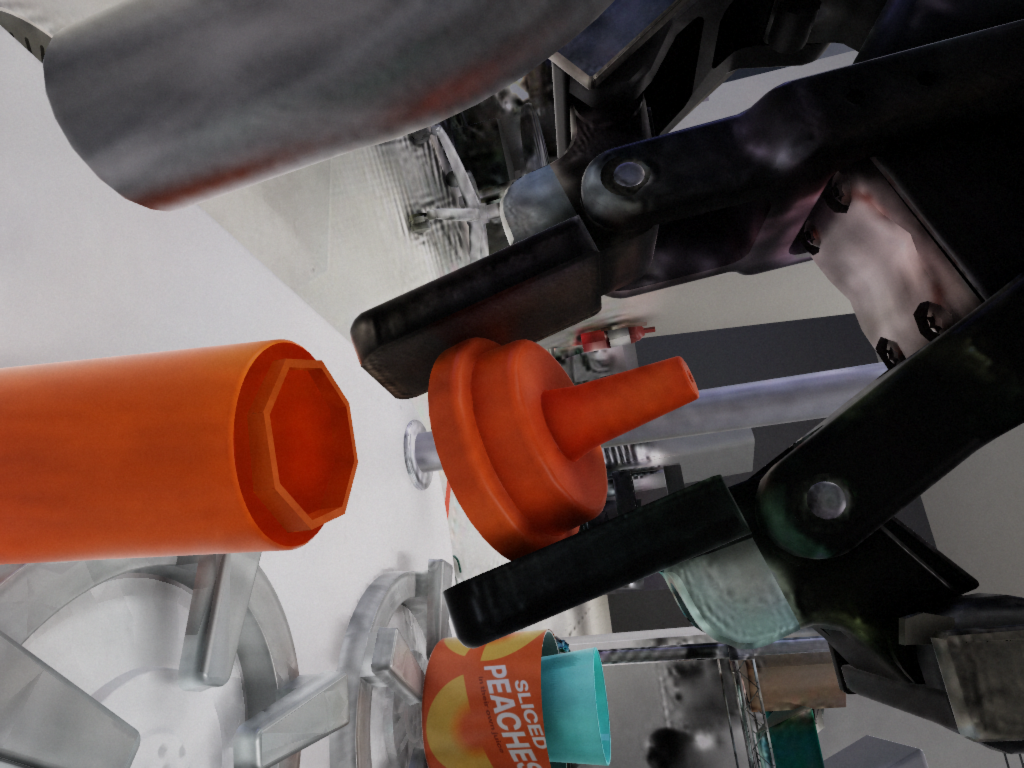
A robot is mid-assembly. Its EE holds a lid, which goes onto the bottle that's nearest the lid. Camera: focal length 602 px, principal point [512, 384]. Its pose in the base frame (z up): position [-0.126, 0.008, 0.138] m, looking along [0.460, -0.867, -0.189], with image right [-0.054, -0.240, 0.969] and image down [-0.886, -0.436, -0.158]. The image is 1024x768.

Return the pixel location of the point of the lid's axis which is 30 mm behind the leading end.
[678, 366]
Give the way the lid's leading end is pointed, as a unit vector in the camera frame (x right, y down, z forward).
[-0.82, 0.43, 0.38]
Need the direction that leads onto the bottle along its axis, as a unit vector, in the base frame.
[0.00, 0.00, -1.00]
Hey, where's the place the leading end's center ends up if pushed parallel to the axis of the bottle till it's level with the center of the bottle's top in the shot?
[313, 479]
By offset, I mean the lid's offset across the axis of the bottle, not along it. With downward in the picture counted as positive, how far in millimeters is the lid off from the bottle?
+6.1 mm
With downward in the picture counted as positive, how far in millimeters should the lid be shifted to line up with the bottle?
-6.1 mm
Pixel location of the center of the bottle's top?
[317, 441]
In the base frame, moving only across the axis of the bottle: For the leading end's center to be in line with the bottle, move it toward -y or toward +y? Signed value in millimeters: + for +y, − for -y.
-0.1
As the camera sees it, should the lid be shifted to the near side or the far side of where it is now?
the far side
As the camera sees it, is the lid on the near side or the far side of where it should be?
the near side
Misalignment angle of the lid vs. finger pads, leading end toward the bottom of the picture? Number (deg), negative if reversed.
-4
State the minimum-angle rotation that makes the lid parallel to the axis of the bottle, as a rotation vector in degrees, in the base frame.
[19, -10, 0]
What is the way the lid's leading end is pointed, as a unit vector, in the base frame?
[-0.16, -0.32, -0.93]
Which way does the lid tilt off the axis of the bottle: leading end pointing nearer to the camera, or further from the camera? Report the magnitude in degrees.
further, 14 degrees
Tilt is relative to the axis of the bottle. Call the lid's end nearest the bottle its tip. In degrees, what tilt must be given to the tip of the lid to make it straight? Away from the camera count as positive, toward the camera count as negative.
-14°
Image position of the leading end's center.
[497, 453]
